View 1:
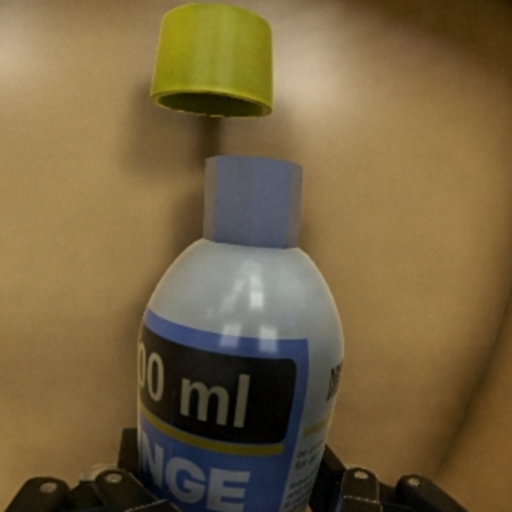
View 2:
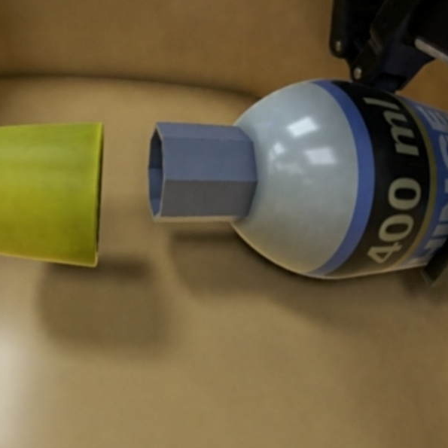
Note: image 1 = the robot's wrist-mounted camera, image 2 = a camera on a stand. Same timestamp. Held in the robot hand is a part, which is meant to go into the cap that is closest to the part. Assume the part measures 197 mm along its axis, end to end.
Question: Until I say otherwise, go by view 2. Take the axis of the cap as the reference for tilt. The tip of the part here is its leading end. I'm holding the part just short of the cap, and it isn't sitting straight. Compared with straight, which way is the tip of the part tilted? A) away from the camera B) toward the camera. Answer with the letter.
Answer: B

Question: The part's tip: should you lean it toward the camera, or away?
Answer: away

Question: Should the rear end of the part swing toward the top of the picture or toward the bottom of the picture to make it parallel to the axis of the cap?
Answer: Down

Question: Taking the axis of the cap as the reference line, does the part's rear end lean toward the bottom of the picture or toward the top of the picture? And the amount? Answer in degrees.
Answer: 3° up

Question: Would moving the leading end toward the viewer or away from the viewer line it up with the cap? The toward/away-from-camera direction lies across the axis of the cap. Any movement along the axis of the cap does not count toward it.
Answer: Toward

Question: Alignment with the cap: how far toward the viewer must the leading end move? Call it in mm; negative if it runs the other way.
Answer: 13
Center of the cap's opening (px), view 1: (211, 105)
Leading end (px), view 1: (254, 161)
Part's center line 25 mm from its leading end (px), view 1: (250, 244)
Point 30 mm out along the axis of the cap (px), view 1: (202, 206)
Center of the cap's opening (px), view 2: (99, 194)
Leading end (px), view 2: (154, 173)
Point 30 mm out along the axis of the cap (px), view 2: (222, 201)
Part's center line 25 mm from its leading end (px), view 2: (238, 174)
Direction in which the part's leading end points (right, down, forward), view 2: [-0.99, 0.01, -0.12]
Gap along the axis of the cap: 15 mm
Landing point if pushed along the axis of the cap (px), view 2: (102, 169)
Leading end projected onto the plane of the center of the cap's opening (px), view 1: (258, 115)

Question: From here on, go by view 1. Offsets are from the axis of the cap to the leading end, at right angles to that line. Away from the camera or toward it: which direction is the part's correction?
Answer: Toward the camera.

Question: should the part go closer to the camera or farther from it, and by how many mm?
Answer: closer to the camera, 6 mm
